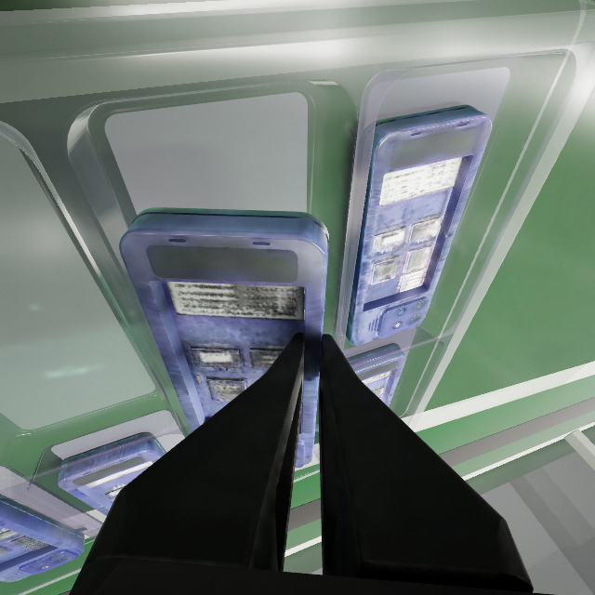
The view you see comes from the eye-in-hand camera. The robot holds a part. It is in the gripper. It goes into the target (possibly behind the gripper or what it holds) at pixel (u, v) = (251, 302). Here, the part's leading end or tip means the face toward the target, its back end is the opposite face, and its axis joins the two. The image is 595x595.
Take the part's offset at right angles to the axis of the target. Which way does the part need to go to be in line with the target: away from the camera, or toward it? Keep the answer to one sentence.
It needs to go toward the camera.
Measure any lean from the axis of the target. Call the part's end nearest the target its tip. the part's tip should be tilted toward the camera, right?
yes
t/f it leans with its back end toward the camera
true
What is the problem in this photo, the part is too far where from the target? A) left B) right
A
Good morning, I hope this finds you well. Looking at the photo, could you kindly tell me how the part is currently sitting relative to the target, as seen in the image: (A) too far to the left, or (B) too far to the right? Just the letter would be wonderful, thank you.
A
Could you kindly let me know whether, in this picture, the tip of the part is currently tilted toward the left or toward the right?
The tip is tilted toward the right.
